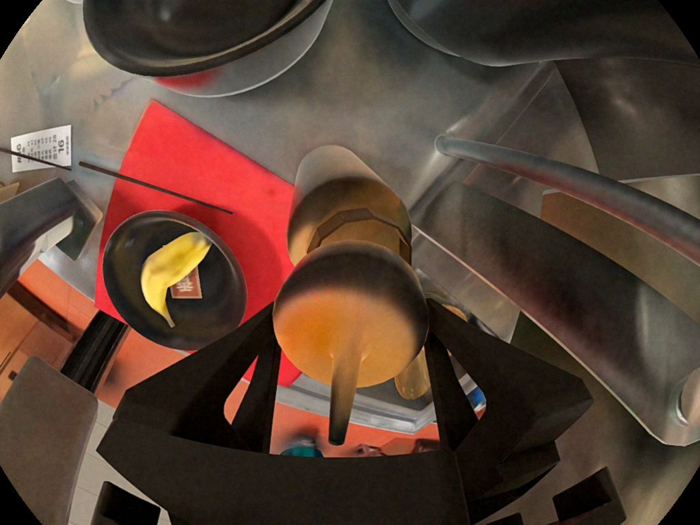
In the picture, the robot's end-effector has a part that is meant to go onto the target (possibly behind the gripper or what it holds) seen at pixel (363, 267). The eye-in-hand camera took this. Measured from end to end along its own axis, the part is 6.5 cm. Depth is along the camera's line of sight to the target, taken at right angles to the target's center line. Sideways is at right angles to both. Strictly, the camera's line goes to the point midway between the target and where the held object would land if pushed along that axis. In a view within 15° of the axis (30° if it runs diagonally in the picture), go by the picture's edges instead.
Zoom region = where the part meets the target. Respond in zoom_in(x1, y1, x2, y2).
zoom_in(190, 180, 510, 500)
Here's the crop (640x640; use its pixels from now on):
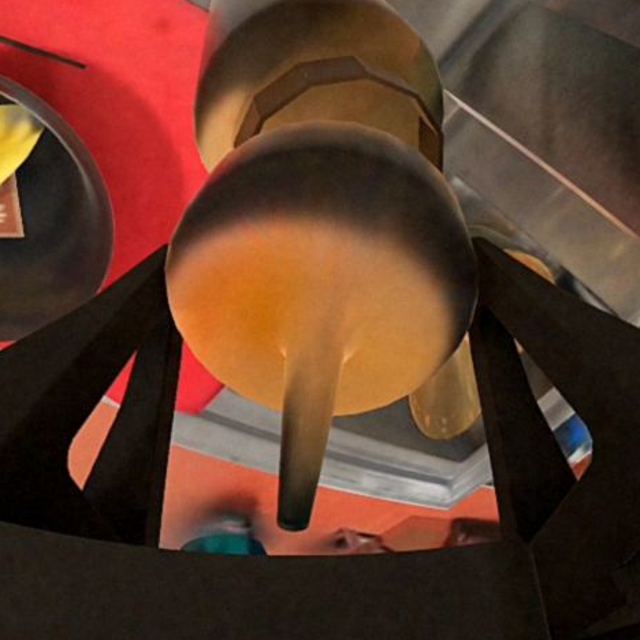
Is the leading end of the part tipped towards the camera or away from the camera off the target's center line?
away
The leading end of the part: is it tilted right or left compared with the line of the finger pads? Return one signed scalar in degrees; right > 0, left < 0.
1
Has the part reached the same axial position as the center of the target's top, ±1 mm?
no
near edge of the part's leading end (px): (272, 127)
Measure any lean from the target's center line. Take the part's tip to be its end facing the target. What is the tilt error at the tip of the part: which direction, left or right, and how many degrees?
Right, 8°
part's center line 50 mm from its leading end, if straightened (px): (399, 452)
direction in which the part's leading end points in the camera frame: [0.01, -0.33, 0.94]
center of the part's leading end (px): (326, 258)
